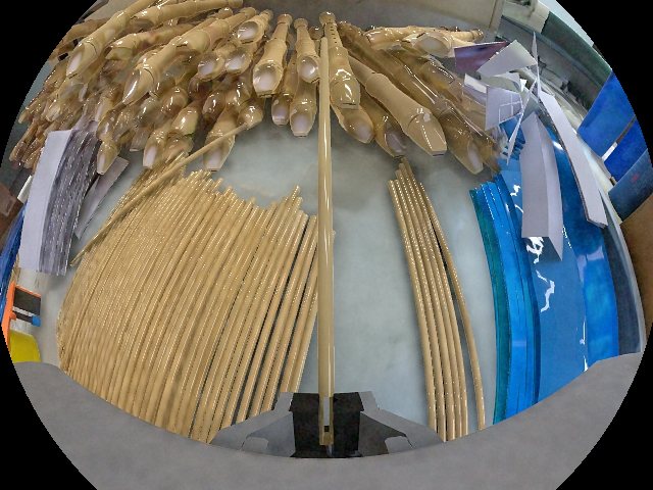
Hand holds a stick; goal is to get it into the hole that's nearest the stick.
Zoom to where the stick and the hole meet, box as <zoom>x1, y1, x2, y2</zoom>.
<zoom>280, 370, 390, 480</zoom>
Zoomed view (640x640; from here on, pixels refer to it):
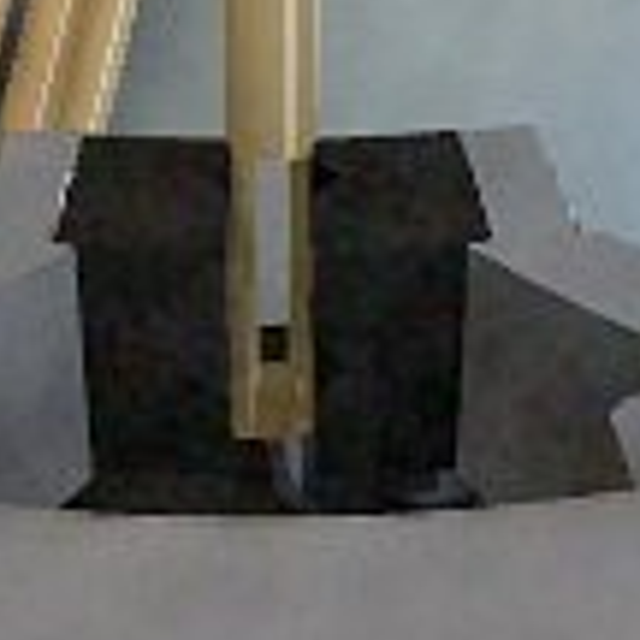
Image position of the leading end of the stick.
[274, 427]
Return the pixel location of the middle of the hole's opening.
[373, 448]
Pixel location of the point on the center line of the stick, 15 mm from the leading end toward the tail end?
[272, 241]
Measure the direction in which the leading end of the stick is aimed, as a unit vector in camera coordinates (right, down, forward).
[0.01, 0.95, -0.32]
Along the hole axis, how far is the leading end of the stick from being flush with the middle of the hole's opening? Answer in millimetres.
2.4 mm
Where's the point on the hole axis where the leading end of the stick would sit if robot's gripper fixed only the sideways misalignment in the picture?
[374, 429]
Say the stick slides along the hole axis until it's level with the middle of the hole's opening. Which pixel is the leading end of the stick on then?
[274, 446]
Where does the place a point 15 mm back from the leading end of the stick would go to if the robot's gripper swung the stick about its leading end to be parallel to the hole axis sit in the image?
[272, 287]
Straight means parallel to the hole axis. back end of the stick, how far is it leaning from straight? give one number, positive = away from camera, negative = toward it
+21.1°
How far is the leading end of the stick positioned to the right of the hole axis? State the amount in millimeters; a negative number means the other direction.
-6.6
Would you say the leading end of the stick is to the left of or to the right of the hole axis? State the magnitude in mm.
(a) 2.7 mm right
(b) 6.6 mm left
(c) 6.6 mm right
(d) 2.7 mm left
b
